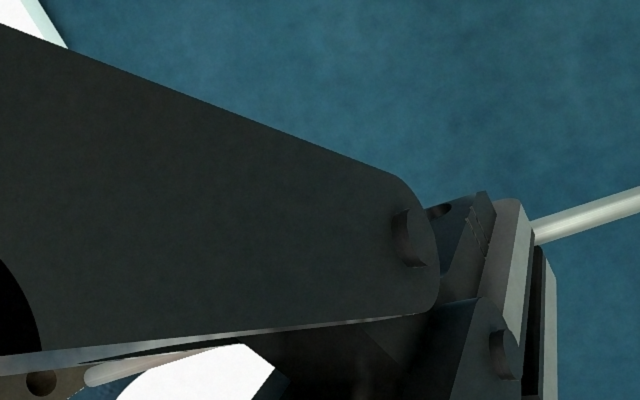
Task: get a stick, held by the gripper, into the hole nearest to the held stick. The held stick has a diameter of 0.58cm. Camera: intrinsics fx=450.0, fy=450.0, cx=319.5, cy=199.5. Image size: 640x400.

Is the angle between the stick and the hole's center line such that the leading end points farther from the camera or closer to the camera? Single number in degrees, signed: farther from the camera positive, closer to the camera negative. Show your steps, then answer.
If it were straight, the stick would be seen about 41° from end-on
It's seen about 35° from end-on
Its tail end leans 41 - 35 = 6° closer to the camera, so its leading end points farther from the camera
Final answer: +6
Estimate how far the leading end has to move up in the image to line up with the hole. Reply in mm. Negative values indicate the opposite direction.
+6.3
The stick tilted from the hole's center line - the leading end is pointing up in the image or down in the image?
up
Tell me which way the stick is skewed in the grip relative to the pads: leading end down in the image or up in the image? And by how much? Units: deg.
0°
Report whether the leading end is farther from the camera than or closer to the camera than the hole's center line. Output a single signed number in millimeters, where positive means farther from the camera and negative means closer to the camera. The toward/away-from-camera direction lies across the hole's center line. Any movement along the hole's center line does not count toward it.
+4.0
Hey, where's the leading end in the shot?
[91, 377]
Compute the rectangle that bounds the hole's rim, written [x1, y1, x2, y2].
[26, 364, 56, 396]
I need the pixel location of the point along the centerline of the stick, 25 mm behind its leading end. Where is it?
[145, 359]
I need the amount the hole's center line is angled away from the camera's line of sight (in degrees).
37
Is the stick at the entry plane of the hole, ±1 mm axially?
no
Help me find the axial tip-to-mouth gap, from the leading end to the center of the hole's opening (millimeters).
14.1
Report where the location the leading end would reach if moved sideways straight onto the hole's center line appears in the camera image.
[72, 364]
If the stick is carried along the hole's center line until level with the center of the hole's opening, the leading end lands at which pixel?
[60, 393]
